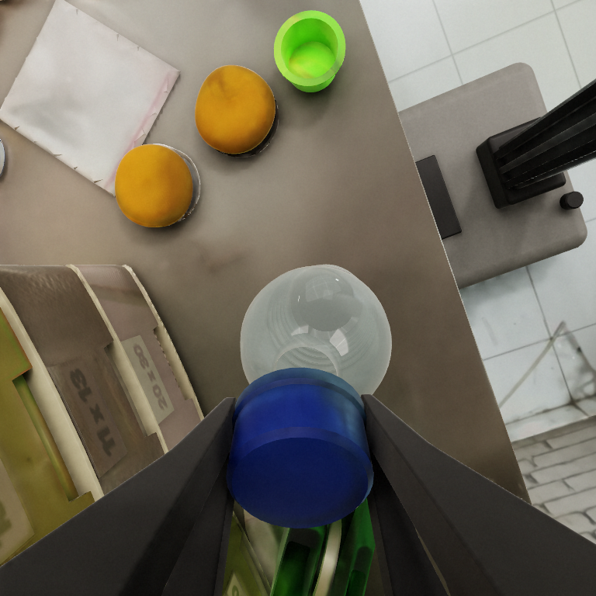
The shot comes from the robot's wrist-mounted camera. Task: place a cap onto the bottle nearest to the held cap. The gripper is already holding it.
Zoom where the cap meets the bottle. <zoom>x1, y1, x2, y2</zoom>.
<zoom>200, 260, 440, 500</zoom>
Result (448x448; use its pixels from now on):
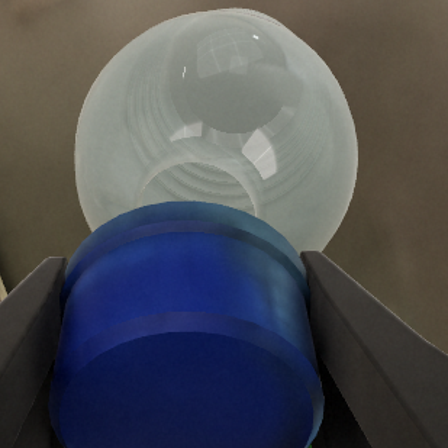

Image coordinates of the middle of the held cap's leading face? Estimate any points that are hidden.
[185, 300]

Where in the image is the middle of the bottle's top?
[194, 223]

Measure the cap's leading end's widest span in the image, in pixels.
247 px

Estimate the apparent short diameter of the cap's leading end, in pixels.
183 px

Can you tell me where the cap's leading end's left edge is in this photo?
[62, 282]

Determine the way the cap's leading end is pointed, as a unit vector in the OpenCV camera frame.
[0.00, -0.47, 0.88]

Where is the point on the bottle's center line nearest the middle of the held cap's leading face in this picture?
[165, 325]

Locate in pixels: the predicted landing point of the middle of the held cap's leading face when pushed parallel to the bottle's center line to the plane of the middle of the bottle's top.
[208, 205]

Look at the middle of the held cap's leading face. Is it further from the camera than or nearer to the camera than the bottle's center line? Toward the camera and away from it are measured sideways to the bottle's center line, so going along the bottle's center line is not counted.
nearer

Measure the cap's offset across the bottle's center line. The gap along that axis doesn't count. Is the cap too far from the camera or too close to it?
Too close to the camera, by 5 mm.

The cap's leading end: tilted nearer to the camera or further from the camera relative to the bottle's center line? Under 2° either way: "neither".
nearer

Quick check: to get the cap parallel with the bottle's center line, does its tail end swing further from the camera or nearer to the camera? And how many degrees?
nearer, 21.1°

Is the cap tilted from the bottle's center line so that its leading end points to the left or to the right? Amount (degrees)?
left, 10.7°
